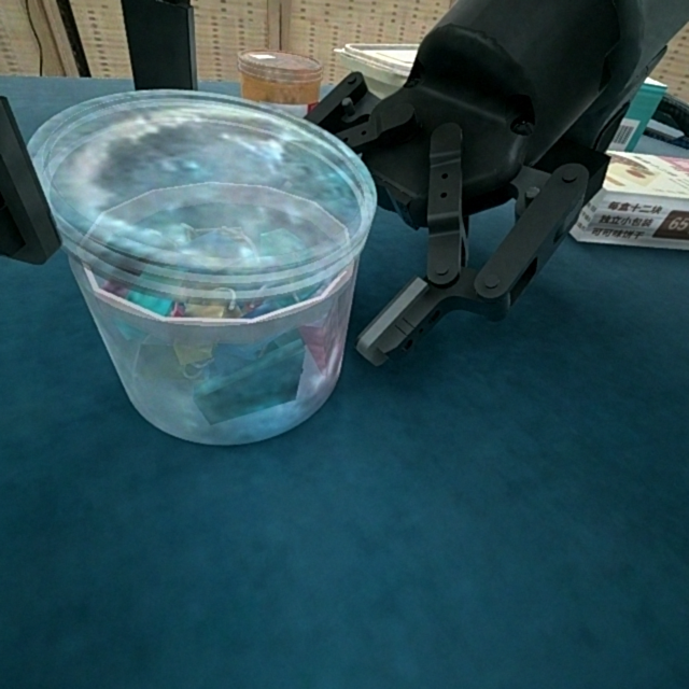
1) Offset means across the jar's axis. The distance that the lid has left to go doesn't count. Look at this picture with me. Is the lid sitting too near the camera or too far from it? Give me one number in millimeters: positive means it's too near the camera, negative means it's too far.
-1.9 mm
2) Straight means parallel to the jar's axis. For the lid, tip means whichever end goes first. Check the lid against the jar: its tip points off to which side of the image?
Left
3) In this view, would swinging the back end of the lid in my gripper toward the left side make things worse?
No
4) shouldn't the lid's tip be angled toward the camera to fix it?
yes
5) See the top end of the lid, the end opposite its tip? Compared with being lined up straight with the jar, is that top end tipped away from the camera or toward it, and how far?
Toward the camera, 7.4 degrees.
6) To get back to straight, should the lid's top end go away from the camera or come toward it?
Away
